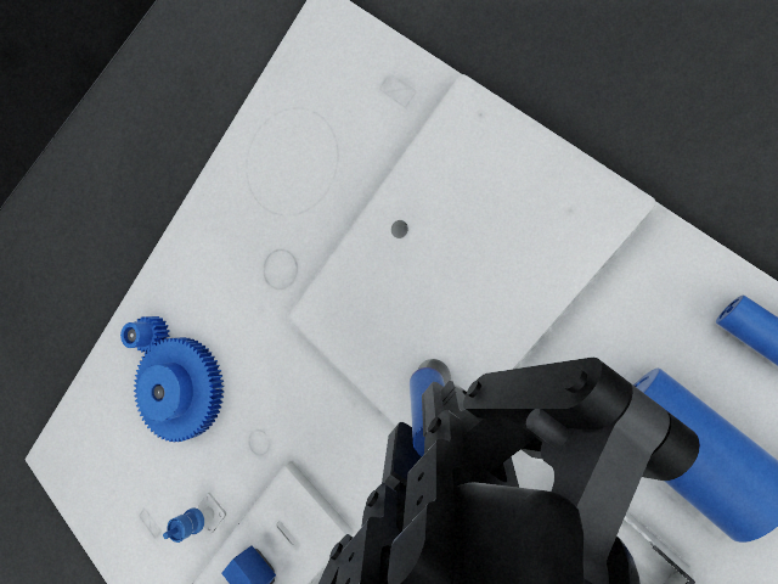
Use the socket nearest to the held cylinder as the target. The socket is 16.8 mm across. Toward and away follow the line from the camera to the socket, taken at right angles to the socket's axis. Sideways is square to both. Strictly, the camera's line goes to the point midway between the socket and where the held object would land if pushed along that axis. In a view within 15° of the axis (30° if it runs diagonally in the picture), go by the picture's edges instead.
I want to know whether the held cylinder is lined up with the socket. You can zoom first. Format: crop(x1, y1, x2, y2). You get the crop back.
crop(360, 310, 490, 440)
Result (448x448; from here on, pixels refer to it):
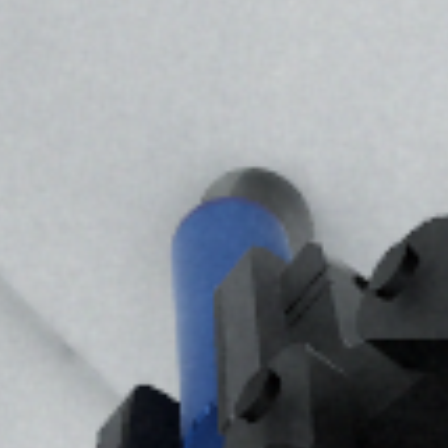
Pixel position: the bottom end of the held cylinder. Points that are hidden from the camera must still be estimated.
x=229, y=250
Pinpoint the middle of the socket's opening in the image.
x=253, y=229
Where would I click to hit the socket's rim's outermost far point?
x=201, y=253
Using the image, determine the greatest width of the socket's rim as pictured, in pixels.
125
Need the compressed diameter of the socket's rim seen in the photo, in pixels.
115
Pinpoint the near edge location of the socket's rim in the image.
x=307, y=205
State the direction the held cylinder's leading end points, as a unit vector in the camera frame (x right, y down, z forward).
[0.00, -0.25, 0.97]
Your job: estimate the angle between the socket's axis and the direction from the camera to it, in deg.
19
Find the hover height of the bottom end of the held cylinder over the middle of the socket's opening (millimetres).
5.0
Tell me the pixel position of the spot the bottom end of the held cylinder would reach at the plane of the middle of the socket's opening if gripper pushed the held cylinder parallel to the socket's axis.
x=240, y=245
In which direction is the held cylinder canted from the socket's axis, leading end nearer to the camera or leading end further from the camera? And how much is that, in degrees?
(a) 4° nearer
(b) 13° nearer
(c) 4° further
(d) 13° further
d
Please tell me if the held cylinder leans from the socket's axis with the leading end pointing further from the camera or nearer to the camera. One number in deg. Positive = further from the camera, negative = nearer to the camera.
+13
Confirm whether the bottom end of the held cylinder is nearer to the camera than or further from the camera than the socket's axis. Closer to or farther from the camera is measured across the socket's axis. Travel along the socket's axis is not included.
further
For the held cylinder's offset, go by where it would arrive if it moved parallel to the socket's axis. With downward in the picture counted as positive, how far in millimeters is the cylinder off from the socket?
+1.2 mm
